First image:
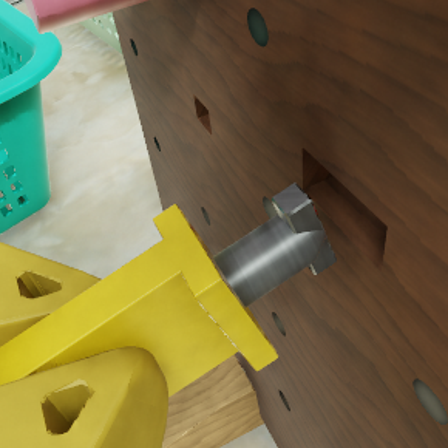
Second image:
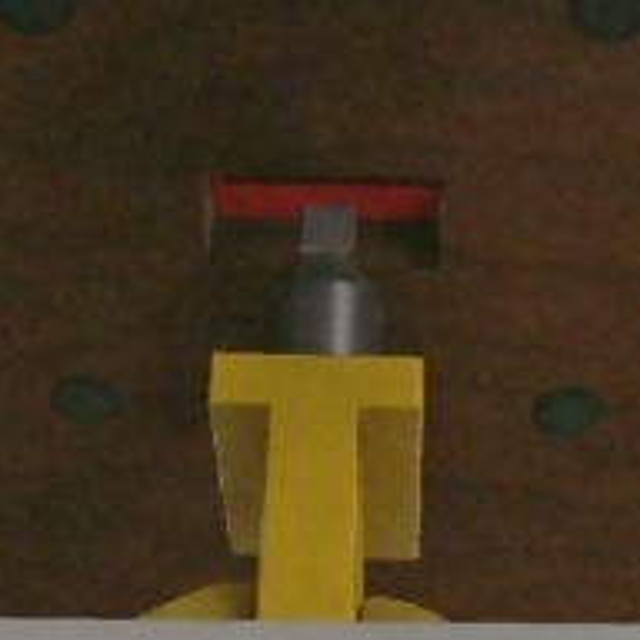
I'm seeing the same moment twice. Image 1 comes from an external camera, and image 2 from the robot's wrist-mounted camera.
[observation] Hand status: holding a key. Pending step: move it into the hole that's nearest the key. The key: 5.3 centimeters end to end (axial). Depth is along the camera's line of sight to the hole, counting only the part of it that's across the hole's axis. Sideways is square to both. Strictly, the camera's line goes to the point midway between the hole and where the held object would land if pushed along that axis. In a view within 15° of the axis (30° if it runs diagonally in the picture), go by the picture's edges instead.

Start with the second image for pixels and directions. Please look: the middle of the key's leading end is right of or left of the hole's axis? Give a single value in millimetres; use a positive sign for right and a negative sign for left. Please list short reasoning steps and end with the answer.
Leading end at [330, 263], hole at [322, 221]
Gap along the axis ≈ 4.3 mm
Pushed straight in, it lands at [332, 226]
Its miss has a component of 10.7 px right
Scale that way ≈ 13.15 px/mm
Offset = 10.7 / 13.15 = 0.8 mm
=> 0.8
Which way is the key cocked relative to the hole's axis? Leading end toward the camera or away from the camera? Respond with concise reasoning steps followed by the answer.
Leading end at [330, 263]
20 mm back along its center line: [318, 502]
If it were straight, that would be at [318, 458]
The difference has a component of 51.7 px away from the camera
At about 9.68 px/mm, that's 51.7 / 9.68 = 5.3 mm
Its tail end leans asin(5.3 / 20) = 15° that way, so its leading end points toward the camera
=> Toward
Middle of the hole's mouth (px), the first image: [340, 205]
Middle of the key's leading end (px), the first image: [317, 223]
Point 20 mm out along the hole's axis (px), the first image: [213, 262]
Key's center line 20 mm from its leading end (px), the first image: [198, 302]
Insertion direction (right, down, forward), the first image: [0.92, -0.36, 0.17]
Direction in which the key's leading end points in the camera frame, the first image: [0.83, -0.55, 0.00]
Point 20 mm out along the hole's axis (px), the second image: [309, 409]
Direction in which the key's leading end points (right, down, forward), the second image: [0.06, -0.87, 0.48]
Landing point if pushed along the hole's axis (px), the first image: [343, 211]
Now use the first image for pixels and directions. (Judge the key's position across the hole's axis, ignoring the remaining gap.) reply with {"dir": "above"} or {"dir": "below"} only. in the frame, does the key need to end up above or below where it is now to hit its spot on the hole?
{"dir": "above"}
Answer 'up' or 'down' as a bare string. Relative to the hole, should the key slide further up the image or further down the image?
up
